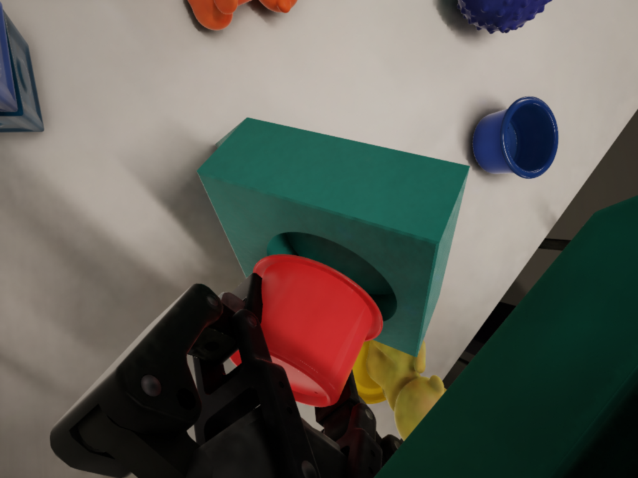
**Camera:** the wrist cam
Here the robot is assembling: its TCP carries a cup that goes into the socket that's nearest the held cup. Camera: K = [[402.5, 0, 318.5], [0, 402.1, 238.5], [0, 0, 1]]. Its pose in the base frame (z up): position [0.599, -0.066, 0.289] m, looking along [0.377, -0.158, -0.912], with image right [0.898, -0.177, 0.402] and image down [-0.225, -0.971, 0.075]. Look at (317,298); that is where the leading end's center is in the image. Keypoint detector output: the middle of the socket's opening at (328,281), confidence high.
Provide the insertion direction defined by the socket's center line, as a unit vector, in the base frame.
[0.76, 0.55, -0.35]
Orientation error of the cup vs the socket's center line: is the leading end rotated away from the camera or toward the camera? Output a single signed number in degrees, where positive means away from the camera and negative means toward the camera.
+2.6
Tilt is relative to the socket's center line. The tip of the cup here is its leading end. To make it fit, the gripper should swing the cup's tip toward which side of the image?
Right
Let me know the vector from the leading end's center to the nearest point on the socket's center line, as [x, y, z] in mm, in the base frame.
[0.5, -0.6, 0.3]
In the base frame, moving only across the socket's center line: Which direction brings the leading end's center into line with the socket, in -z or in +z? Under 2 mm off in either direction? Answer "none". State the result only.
none
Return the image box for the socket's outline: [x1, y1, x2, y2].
[266, 232, 397, 322]
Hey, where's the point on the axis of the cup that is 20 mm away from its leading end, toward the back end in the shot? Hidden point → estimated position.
(300,332)
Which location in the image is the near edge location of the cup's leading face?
(334,266)
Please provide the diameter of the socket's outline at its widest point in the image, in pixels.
145 px
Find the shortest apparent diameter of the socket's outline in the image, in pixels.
65 px
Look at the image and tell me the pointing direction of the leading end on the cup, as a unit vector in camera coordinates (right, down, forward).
[0.41, -0.72, 0.56]
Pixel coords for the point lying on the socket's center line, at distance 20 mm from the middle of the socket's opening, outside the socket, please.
(311,313)
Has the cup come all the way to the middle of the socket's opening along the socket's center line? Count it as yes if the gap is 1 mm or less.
No
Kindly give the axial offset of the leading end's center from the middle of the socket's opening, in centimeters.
1.15 cm
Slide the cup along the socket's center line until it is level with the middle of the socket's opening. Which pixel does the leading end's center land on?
(327,280)
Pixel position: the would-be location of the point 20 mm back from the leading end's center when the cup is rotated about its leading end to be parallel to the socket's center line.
(298,332)
